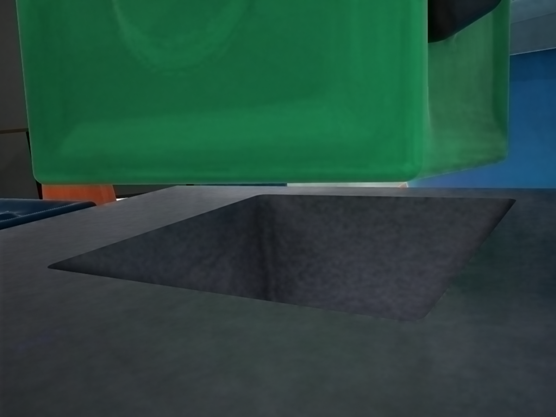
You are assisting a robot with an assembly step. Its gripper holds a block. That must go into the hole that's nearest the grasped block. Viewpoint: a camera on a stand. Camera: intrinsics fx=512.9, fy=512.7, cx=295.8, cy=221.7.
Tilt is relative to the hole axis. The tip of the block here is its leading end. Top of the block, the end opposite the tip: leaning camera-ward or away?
Away
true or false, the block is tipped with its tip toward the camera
true
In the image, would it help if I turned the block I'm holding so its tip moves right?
Yes
